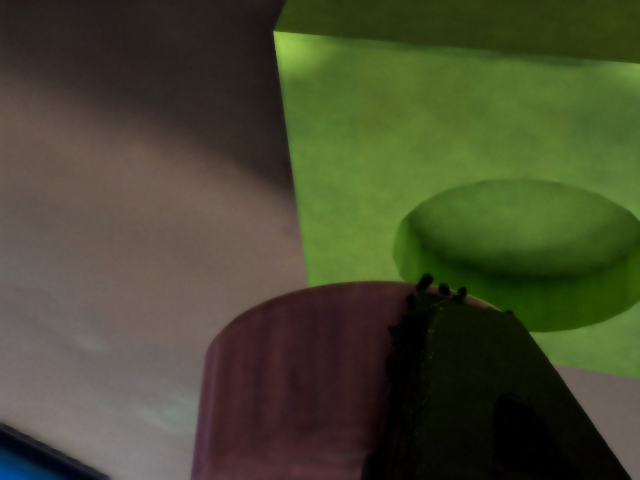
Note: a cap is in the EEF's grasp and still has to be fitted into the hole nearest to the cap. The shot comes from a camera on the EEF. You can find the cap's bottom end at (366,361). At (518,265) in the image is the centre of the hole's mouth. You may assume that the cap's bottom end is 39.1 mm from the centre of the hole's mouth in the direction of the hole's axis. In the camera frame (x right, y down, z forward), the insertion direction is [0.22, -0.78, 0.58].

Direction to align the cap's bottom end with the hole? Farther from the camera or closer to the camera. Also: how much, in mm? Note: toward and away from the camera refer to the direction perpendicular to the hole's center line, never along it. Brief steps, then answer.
Leading end at (366,361), hole at (518,265)
Gap along the axis ≈ 39.1 mm
Pushed straight in, it lands at (402,188)
Its miss has a component of 62.3 px closer to the camera
Scale that way ≈ 3.01 px/mm
Offset = 62.3 / 3.01 = 20.7 mm
=> 20.7 mm farther

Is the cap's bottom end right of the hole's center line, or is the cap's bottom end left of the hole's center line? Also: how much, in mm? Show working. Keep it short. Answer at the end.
Leading end at (366,361), hole at (518,265)
Gap along the axis ≈ 39.1 mm
Pushed straight in, it lands at (402,188)
Its miss has a component of 125.1 px left
Scale that way ≈ 4.91 px/mm
Offset = 125.1 / 4.91 = 25.5 mm
=> 25.5 mm left

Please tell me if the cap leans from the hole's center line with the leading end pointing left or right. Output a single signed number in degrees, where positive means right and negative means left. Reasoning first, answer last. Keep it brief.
Leading end at (366,361)
10 mm back along its center line: (369,418)
If it were straight, that would be at (355,417)
The difference has a component of 13.9 px right
At about 6.3 px/mm, that's 13.9 / 6.3 = 2.2 mm
Its rear end leans asin(2.2 / 10) = 13° that way, so its leading end points left
=> -13
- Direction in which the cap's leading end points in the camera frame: [0.00, -0.80, 0.60]
